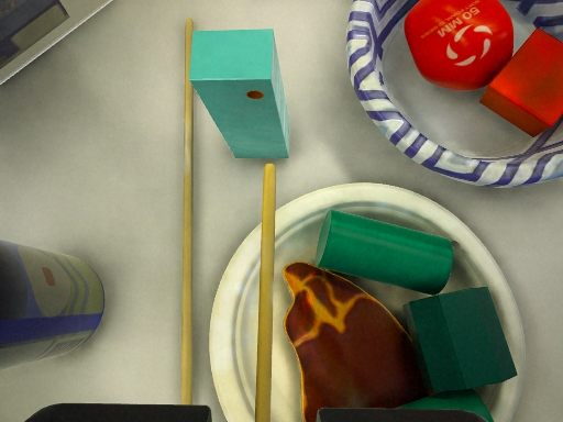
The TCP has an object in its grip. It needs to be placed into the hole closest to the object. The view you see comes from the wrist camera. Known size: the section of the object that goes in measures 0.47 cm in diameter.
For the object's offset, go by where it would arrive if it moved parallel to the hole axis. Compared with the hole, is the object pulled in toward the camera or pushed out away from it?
Pulled in

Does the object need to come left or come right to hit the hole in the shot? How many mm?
Left, 7 mm

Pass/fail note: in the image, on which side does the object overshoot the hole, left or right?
Right

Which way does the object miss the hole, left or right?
right
